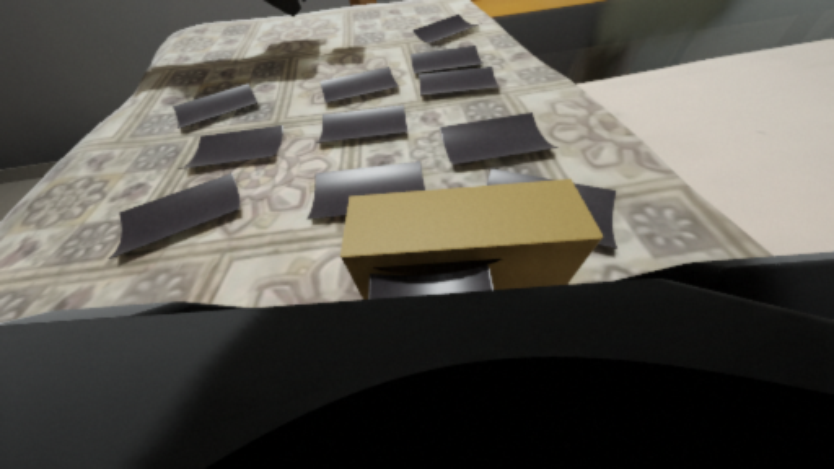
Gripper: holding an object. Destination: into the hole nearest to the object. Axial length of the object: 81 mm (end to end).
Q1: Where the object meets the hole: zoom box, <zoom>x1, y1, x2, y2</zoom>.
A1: <zoom>290, 140, 540, 390</zoom>
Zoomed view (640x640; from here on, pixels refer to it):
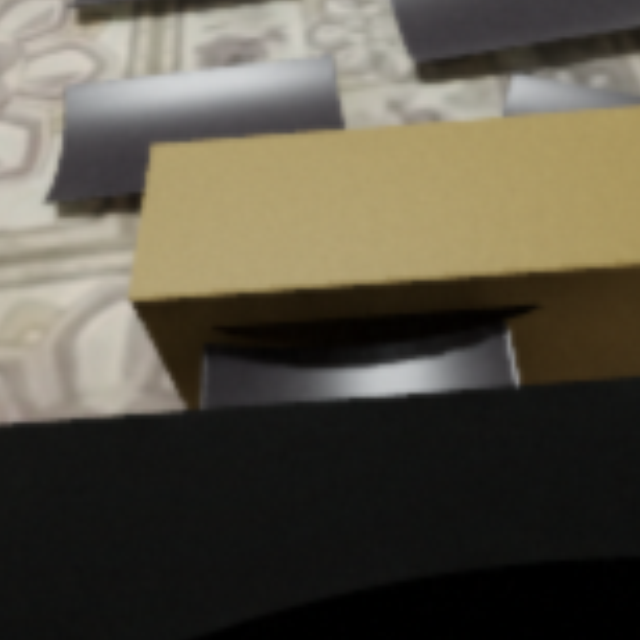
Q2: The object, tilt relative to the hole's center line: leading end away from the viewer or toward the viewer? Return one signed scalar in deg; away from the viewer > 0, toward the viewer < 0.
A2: -8
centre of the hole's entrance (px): (376, 332)
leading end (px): (354, 339)
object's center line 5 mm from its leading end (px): (357, 368)
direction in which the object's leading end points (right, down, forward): [-0.05, -0.86, 0.50]
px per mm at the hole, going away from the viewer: 3.1
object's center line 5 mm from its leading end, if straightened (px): (356, 366)
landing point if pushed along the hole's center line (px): (354, 333)
